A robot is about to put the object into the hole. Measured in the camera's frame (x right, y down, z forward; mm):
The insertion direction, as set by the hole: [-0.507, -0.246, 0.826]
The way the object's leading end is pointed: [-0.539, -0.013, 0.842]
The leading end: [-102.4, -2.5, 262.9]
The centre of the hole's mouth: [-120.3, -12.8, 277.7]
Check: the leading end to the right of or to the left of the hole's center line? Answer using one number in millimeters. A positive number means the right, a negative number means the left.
7

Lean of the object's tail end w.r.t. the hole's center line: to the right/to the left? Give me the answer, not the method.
right

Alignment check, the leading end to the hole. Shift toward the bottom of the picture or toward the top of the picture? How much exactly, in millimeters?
6 mm up

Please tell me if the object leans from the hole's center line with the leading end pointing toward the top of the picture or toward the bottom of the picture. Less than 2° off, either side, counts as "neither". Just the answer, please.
down
